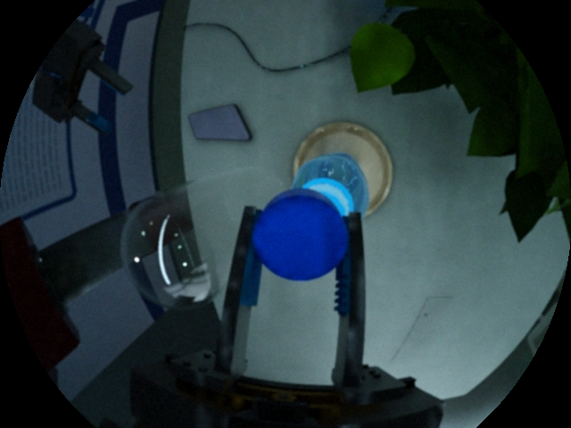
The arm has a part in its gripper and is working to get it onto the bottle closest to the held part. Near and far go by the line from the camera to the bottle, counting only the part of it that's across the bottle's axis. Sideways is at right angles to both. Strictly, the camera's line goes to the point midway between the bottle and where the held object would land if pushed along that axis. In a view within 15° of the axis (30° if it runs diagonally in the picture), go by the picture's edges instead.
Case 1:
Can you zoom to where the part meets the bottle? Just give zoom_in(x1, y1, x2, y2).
zoom_in(240, 140, 390, 290)
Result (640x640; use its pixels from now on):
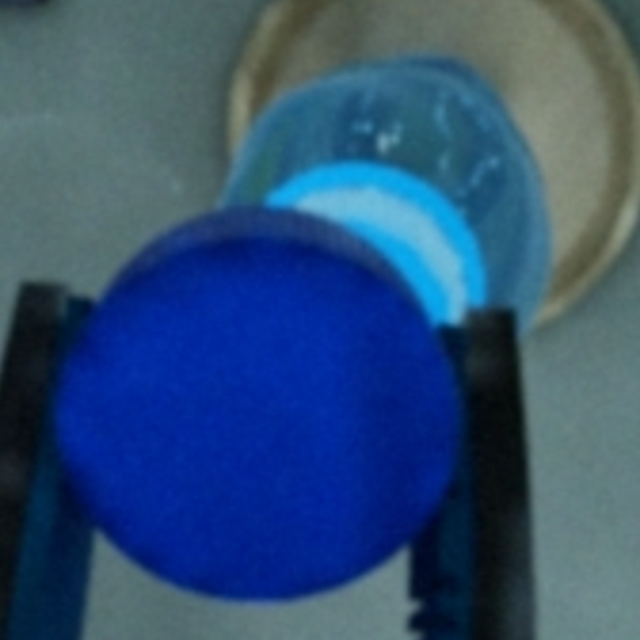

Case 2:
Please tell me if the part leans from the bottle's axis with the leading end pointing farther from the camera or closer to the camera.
farther

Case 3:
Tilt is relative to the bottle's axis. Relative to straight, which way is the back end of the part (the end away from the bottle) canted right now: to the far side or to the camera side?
Camera side

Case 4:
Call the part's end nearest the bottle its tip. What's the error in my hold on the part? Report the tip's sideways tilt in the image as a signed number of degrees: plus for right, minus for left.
-11°

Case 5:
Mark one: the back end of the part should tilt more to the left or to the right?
left

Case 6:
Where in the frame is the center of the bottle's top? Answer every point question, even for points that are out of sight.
(337, 331)

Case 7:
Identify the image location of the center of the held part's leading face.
(261, 369)

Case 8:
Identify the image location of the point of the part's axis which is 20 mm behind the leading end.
(256, 445)

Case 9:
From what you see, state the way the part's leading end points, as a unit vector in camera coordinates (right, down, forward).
[0.10, -0.31, 0.94]

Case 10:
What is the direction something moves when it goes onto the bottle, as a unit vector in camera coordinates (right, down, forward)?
[0.32, -0.32, 0.89]

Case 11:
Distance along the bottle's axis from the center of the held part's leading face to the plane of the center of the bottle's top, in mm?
21 mm

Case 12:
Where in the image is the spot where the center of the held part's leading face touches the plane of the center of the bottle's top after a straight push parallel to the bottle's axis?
(297, 313)

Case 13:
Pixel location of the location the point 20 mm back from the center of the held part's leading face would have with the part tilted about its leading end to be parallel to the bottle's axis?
(212, 445)
